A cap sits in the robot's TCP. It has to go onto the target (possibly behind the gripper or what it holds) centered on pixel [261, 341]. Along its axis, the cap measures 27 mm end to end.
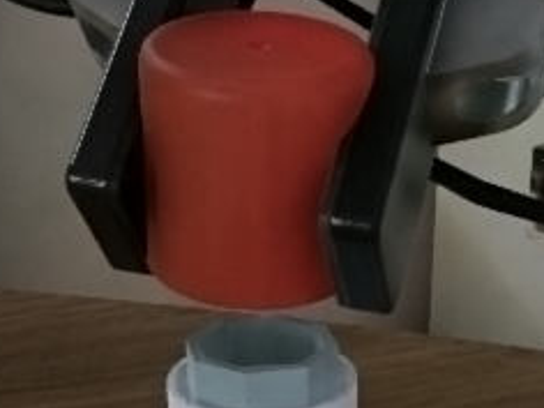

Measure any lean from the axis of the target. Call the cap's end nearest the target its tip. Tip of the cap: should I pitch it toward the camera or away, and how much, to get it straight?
Toward, 10°

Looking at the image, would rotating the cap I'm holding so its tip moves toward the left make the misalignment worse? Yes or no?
Yes

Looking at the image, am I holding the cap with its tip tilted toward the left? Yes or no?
Yes

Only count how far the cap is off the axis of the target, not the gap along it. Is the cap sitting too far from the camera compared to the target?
Yes

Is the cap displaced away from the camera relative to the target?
Yes
